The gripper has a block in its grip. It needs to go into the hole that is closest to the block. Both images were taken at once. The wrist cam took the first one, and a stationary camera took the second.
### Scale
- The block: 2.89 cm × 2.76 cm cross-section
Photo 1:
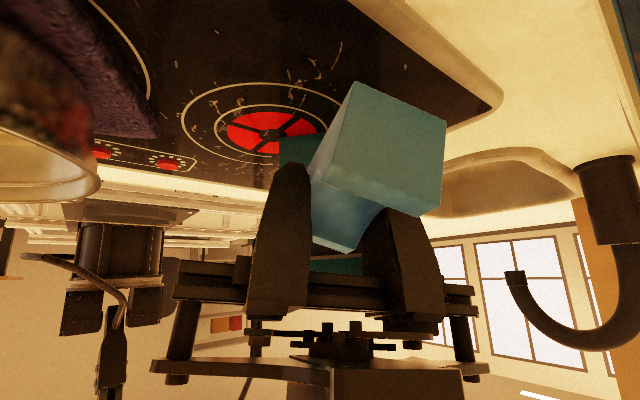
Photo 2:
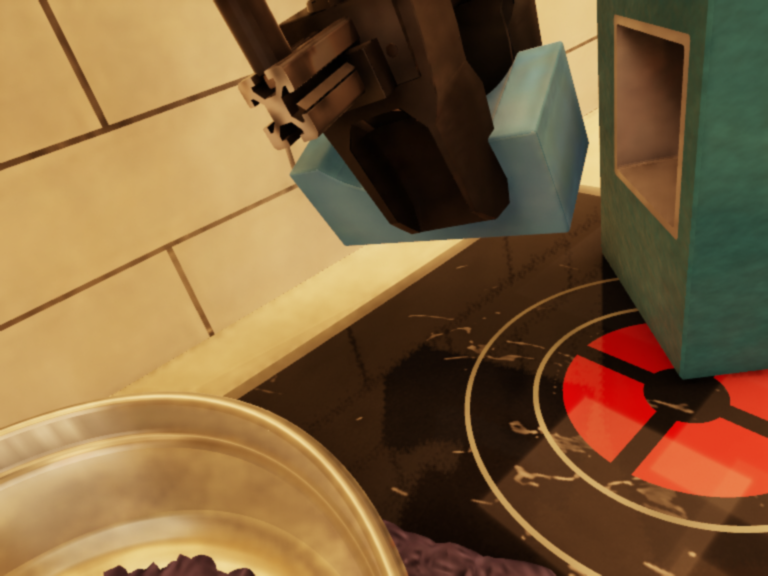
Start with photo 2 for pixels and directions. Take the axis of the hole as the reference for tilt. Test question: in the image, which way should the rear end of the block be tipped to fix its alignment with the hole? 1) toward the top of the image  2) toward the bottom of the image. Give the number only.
2

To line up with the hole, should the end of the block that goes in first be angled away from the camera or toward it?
away

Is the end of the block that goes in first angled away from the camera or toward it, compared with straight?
toward

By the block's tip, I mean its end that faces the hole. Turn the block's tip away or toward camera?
away
